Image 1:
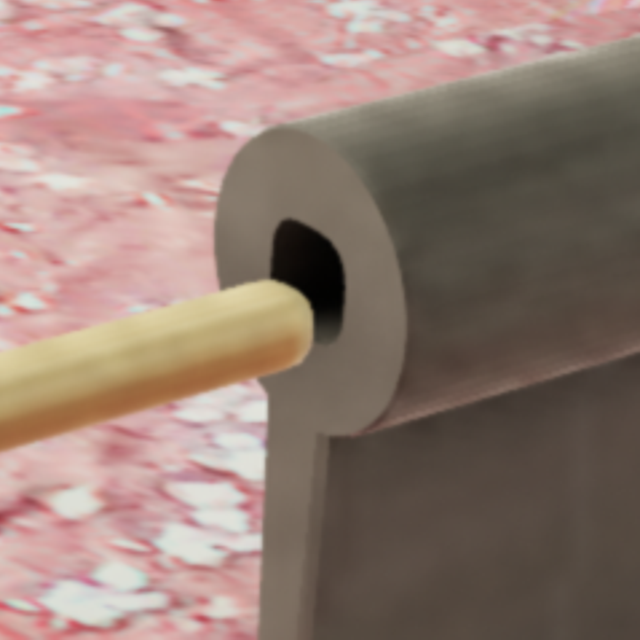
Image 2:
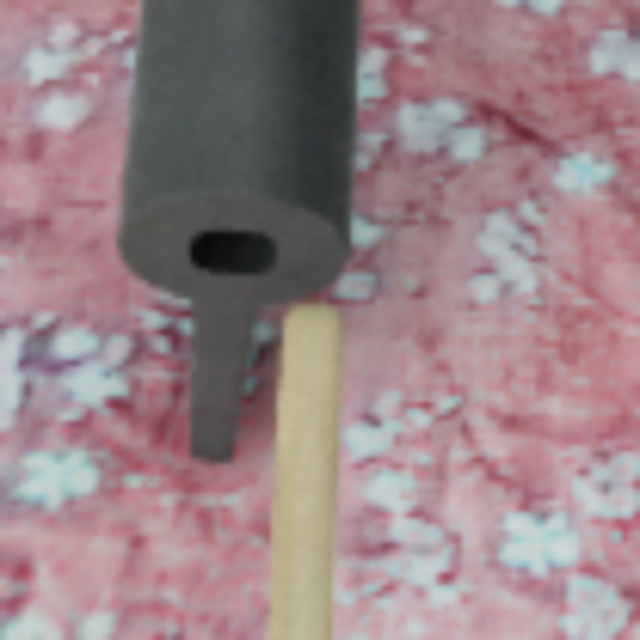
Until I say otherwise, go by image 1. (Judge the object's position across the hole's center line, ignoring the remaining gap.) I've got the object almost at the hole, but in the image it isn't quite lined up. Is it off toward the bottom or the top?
bottom

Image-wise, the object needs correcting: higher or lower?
Higher

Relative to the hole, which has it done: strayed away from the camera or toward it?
toward
